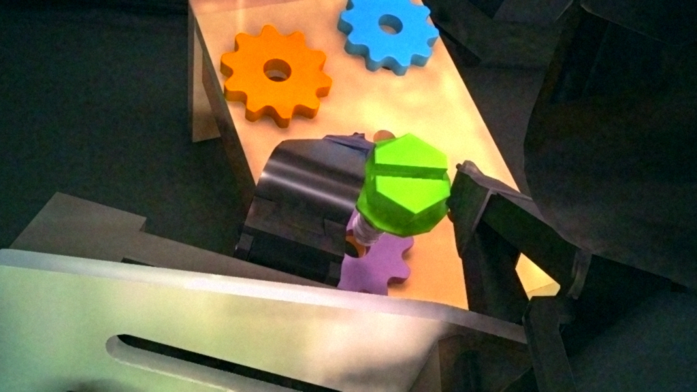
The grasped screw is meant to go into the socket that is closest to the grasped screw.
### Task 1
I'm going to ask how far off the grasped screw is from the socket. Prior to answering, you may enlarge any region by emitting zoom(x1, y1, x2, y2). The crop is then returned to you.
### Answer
zoom(290, 180, 430, 320)
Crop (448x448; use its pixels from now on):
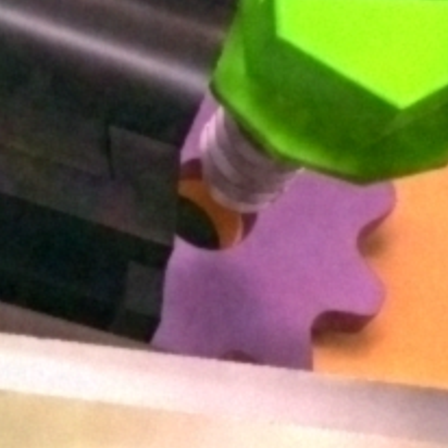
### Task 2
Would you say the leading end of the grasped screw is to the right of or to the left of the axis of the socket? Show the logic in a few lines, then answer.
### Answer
Leading end at (241, 170), socket at (209, 202)
Gap along the axis ≈ 23.7 mm
Pushed straight in, it lands at (199, 236)
Its miss has a component of 10.8 px to the left
Scale that way ≈ 7.25 px/mm
Offset = 10.8 / 7.25 = 1.5 mm
So: Left
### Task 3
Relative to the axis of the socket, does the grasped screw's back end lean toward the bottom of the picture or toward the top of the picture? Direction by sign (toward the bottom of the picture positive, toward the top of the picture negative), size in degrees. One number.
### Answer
4
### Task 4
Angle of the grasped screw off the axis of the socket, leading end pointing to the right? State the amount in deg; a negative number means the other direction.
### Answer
-1
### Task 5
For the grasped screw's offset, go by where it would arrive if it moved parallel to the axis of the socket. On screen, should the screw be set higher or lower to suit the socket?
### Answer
higher
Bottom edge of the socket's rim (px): (209, 249)
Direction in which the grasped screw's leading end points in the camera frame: [-0.23, 0.36, 0.90]
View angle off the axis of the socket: 25°
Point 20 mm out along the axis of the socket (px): (245, 146)
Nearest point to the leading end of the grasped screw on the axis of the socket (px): (252, 135)
